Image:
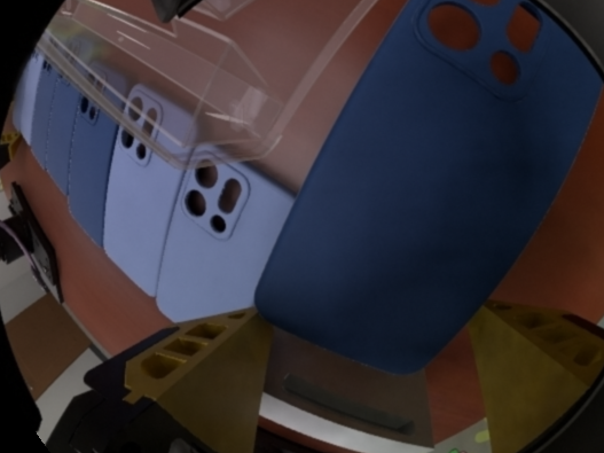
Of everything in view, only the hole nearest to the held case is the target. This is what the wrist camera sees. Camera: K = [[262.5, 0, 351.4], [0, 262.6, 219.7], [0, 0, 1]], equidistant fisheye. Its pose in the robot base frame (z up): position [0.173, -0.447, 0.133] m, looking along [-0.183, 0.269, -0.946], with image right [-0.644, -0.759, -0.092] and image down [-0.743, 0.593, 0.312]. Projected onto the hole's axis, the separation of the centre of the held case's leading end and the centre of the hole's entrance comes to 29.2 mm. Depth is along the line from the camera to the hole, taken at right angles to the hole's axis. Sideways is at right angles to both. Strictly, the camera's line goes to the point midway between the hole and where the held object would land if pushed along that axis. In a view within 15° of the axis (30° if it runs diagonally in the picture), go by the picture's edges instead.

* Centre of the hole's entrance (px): (355, 410)
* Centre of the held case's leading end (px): (334, 346)
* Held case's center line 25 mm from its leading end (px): (366, 303)
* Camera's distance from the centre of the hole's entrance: 13.5 cm
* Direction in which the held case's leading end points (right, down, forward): [-0.48, 0.83, 0.29]
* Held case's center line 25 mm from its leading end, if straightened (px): (369, 306)
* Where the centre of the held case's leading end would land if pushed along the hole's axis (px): (304, 379)
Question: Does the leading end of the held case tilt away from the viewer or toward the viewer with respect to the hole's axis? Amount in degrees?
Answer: 0 degrees
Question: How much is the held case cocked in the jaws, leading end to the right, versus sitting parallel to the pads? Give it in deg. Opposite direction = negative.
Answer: -31
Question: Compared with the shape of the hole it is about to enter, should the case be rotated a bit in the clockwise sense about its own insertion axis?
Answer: Yes
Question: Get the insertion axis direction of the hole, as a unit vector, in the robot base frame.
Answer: [-0.31, 0.95, 0.00]
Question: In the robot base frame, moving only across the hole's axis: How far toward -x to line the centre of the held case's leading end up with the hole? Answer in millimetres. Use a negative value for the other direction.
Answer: 26.9
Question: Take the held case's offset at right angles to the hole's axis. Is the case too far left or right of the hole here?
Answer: left
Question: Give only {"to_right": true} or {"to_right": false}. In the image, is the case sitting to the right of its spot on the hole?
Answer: {"to_right": false}
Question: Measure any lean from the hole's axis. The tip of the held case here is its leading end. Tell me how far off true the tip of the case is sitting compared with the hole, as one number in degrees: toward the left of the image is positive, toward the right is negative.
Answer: -4°
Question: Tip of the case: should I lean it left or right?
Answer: Left.
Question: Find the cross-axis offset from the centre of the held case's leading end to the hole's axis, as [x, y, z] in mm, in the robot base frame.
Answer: [-26.9, -8.8, 6.1]
